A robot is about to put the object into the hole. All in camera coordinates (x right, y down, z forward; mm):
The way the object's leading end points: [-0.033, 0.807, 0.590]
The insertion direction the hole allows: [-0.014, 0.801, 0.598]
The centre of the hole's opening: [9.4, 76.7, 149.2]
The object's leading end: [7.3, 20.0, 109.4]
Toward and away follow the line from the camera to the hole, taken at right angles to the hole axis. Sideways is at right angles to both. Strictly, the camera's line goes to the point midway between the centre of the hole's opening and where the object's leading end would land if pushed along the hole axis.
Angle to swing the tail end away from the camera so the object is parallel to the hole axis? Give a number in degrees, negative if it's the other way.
-0.7

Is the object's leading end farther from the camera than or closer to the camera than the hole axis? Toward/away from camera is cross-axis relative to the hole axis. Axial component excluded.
Farther

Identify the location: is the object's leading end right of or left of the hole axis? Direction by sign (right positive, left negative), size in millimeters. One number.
-3.4

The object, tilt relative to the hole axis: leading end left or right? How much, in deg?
1.0° left
